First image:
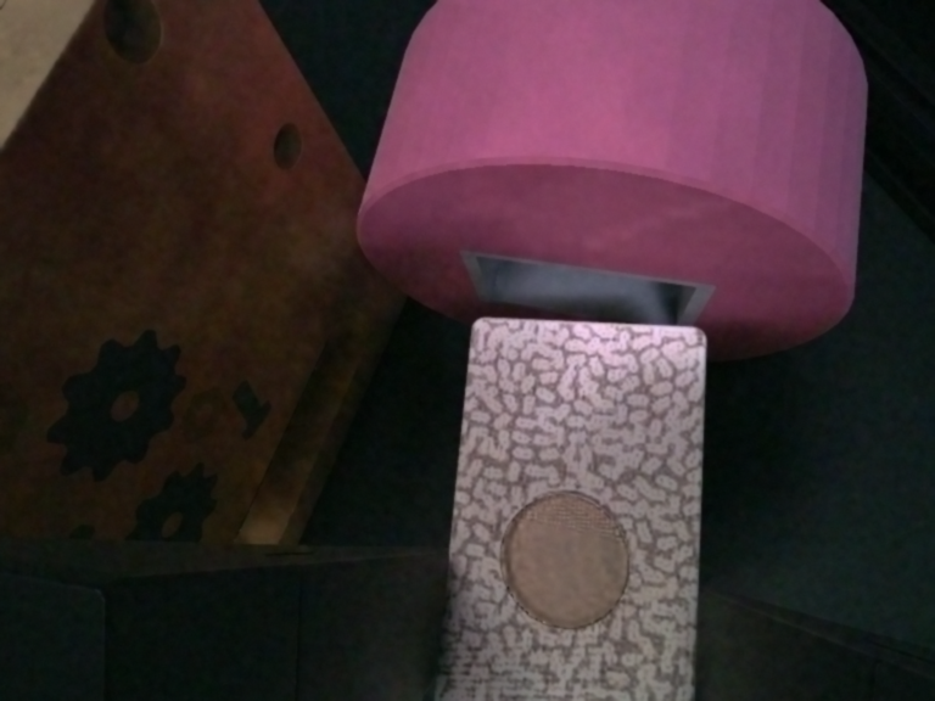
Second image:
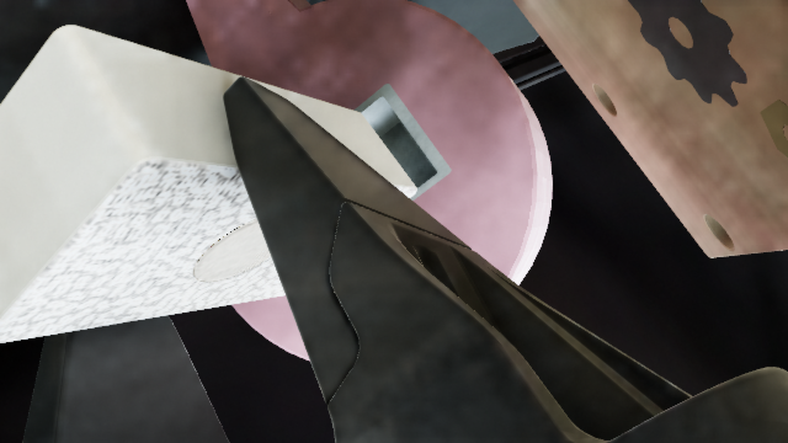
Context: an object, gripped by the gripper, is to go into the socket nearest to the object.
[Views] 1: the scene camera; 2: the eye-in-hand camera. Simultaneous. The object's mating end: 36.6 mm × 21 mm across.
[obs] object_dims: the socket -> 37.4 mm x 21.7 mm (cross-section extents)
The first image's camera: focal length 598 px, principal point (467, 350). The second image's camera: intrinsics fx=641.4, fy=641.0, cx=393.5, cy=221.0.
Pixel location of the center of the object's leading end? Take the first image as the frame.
(587, 334)
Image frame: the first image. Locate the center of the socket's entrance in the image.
(581, 294)
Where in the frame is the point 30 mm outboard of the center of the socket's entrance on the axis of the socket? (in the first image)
(551, 454)
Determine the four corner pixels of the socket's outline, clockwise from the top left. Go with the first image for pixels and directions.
(475, 255), (698, 287), (674, 328), (490, 299)
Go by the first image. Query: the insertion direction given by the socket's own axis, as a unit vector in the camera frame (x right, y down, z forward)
[0.22, -0.95, 0.24]
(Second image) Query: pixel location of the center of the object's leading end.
(332, 205)
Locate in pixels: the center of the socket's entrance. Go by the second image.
(346, 183)
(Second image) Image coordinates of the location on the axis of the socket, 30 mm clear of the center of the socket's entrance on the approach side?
(282, 175)
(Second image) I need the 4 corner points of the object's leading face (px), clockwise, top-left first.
(255, 218), (365, 112), (421, 190), (302, 293)
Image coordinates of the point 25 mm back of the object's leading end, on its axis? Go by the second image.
(258, 201)
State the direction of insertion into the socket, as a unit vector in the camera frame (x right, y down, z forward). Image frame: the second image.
[0.33, -0.01, 0.95]
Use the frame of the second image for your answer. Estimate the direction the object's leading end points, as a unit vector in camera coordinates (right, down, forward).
[0.45, 0.00, 0.90]
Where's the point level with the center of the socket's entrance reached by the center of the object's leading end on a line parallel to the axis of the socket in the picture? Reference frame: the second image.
(349, 205)
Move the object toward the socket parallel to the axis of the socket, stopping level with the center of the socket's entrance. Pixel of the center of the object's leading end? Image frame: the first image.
(596, 287)
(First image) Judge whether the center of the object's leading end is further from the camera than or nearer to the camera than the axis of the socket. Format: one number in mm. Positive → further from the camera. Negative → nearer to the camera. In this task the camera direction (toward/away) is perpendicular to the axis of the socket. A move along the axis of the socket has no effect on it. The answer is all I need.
-4.7
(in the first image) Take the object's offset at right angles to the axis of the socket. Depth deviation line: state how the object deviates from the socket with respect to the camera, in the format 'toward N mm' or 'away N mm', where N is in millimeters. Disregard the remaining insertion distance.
toward 4.7 mm
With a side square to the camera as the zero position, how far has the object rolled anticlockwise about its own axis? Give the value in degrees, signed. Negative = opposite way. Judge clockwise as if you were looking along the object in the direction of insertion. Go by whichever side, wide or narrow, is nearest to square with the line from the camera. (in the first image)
2
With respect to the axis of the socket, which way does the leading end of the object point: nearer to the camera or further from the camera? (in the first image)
Nearer
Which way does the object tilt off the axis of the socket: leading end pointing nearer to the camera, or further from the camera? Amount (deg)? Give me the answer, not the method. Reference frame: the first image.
5 degrees nearer
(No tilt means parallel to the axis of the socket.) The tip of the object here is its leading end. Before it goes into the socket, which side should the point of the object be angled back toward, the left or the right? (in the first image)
It should be angled back toward the right.
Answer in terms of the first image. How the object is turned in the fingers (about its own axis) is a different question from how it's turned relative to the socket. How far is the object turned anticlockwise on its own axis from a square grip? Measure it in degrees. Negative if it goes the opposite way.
1
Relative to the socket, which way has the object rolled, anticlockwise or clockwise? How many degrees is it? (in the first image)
3 degrees anticlockwise
